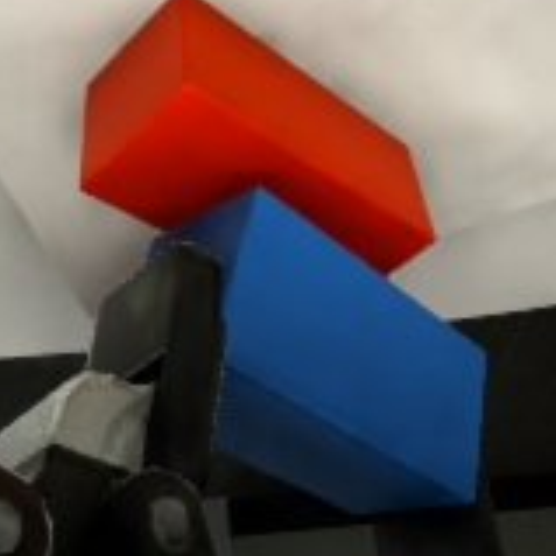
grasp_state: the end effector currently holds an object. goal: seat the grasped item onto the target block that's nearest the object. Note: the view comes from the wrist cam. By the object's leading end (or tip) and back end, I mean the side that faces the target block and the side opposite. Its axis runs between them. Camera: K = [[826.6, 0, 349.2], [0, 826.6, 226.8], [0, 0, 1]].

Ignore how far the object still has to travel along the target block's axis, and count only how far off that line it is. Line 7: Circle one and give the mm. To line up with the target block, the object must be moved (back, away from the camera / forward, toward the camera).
Forward, toward the camera, 13.6 mm
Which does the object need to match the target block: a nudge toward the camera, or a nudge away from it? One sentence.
It needs a nudge toward the camera.
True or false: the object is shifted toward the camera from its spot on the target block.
False
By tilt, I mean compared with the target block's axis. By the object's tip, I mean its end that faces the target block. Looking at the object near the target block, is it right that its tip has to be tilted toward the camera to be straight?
No
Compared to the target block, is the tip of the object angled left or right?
Right.
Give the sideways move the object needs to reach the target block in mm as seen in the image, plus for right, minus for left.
-7.4 mm
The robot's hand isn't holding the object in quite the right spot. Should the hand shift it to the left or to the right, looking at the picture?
It should shift it to the left.
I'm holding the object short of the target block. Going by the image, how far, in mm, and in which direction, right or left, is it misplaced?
7.4 mm, right
